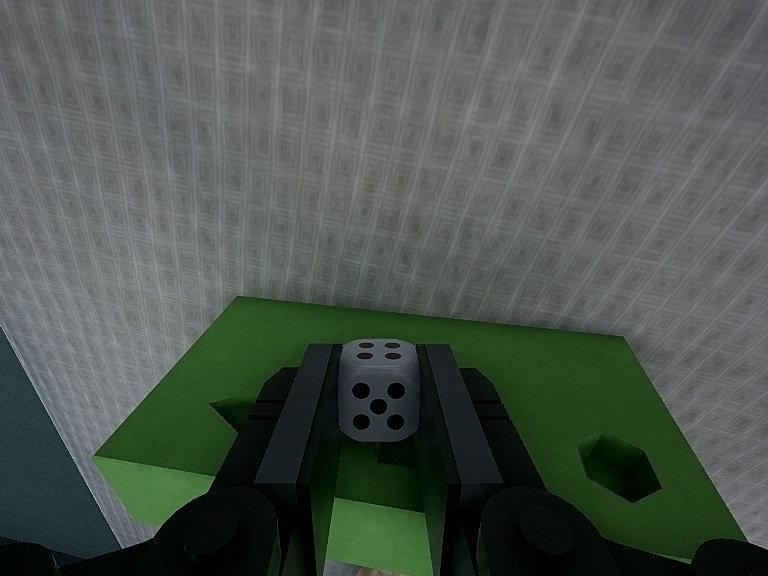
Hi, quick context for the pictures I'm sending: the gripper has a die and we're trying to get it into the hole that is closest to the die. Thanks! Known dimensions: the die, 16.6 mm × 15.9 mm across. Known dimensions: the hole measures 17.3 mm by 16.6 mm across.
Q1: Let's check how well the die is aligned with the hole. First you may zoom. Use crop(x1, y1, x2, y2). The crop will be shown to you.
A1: crop(230, 280, 470, 520)
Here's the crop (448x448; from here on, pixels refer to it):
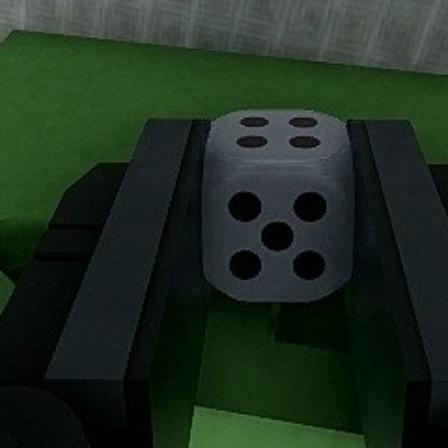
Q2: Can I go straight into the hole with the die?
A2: Not yet. Swing the die's tail end 20° toward the viewer, pivoting on its leading end. Roll it 9° clockwise, as seen from its tail end. Move the die 8.5 mm to the right and 0.7 mm away from the viewer. Then push it straight in.
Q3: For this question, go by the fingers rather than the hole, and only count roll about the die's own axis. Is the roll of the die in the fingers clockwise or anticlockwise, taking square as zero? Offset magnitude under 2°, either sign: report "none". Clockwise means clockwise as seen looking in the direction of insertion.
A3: none
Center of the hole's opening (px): [347, 287]
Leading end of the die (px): [277, 263]
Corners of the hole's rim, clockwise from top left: [288, 224], [419, 242], [419, 364], [265, 339]
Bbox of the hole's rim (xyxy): [265, 224, 419, 364]
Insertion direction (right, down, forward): [-0.01, 0.84, 0.54]
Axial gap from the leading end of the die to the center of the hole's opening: 4.4 mm
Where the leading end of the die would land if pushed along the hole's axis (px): [277, 287]
